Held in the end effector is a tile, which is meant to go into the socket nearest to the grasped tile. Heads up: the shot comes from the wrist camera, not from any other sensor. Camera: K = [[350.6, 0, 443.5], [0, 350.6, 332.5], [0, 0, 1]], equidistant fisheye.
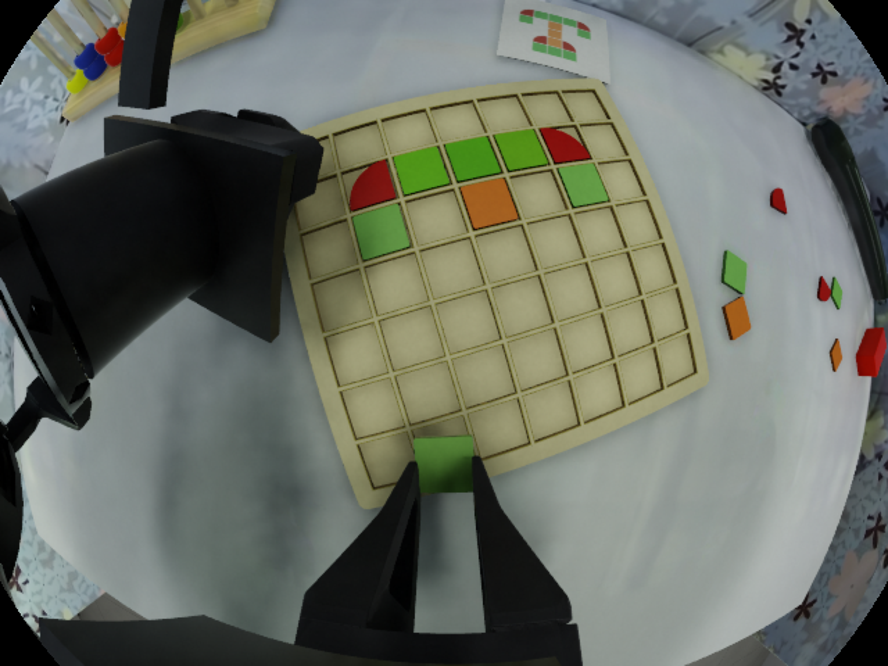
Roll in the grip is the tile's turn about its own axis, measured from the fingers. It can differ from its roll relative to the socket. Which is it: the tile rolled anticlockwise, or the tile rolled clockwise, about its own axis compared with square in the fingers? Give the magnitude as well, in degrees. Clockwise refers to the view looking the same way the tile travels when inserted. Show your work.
Across its leading end, its midline runs from [417, 464] to [474, 462]
Square in the fingers, that would run from [417, 463] to [474, 462]
So it's rolled about 1° anticlockwise
So: Anticlockwise, 1°
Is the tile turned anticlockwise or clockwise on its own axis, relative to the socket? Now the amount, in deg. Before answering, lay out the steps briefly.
Across its leading end, its midline runs from [417, 464] to [474, 462]
Matched to the socket, that would run from [418, 469] to [473, 456]
So it's rolled about 12° clockwise
So: Clockwise, 12°
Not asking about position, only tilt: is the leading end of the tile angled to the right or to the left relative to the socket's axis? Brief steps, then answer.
Leading end at [445, 463]
10 mm back along its center line: [442, 469]
If it were straight, that would be at [446, 471]
The difference has a component of 4.2 px to the left
At about 2.49 px/mm, that's 4.2 / 2.49 = 1.7 mm
Its tail end leans asin(1.7 / 10) = 10° that way, so its leading end points to the right
So: Right
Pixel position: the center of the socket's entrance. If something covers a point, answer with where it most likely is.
[444, 446]
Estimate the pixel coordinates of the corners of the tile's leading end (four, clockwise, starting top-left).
[415, 436], [472, 434], [476, 489], [419, 490]
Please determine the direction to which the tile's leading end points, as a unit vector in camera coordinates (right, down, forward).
[0.14, 0.10, 0.99]
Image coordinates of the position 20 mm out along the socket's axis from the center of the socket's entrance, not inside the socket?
[446, 459]
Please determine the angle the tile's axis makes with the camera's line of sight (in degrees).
17°
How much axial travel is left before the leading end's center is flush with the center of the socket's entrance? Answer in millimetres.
26.9 mm
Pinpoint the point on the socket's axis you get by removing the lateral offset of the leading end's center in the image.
[447, 464]
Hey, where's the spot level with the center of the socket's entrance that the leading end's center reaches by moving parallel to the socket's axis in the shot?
[443, 445]
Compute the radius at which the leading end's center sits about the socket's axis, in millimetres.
0.8 mm
